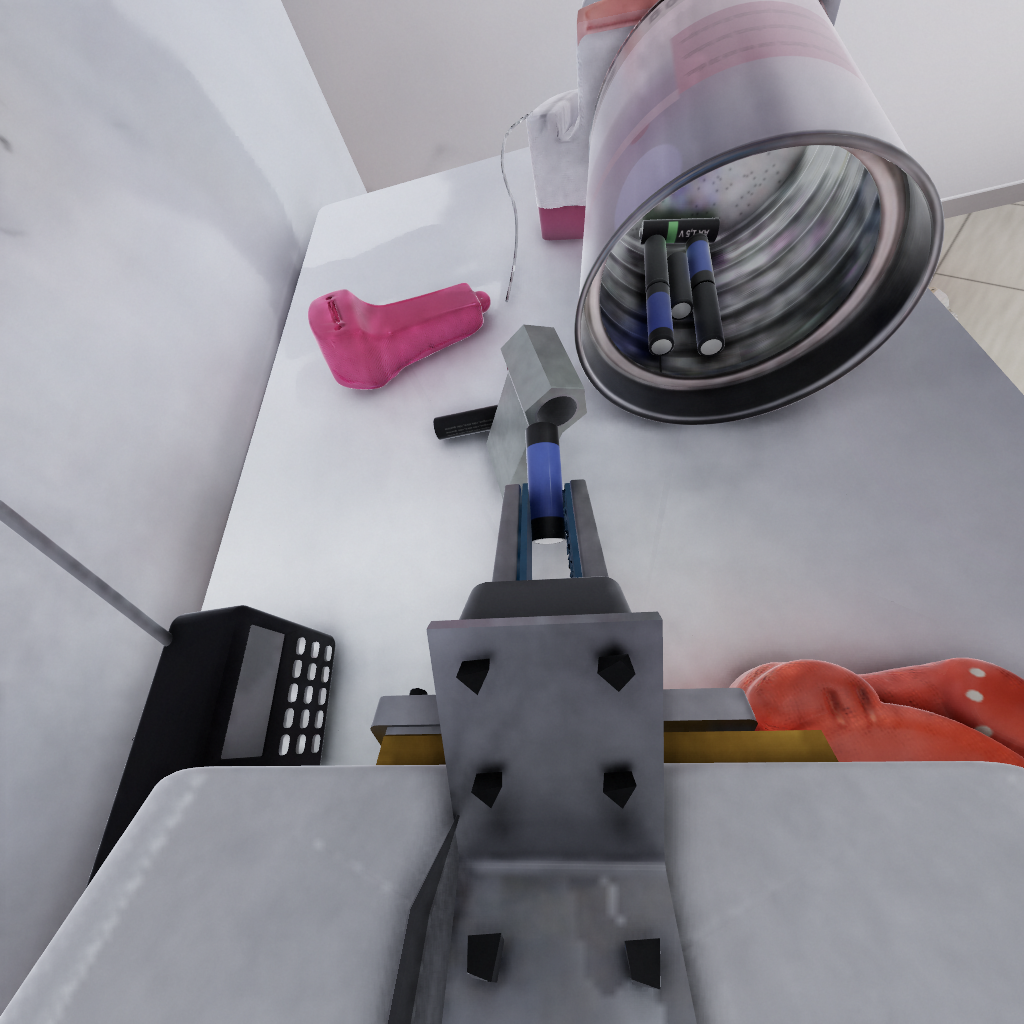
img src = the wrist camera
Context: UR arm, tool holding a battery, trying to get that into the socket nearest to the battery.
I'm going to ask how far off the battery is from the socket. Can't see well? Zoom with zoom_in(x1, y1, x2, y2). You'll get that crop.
zoom_in(450, 380, 660, 590)
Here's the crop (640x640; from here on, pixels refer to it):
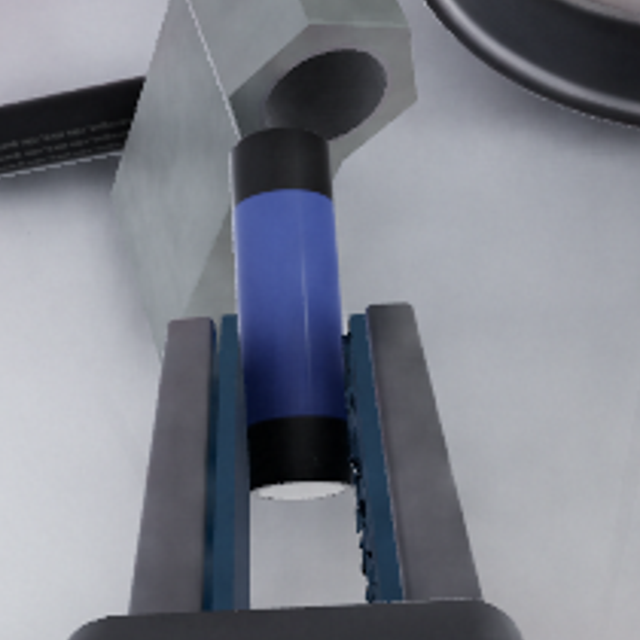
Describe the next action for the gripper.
Swing the battery's rear end 16.6 deg to the right and 11.2 deg toward the viewer, pivoting on its leading end. Move the battery 0.8 cm to the right and 0.2 cm toward the viewer. Then guide it straight in.
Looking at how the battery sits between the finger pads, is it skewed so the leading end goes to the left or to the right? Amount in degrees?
0.0 deg
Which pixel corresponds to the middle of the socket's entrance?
[325, 98]
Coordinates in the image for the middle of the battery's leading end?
[278, 140]
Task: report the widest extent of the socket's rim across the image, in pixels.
130 px
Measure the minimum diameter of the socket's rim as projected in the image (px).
83 px
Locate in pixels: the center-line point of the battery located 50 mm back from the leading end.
[300, 488]
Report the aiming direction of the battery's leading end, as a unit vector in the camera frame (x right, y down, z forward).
[-0.04, -0.96, 0.26]
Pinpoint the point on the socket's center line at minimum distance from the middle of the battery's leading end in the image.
[329, 106]
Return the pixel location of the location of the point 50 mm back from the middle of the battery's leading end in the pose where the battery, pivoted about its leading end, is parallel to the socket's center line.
[397, 440]
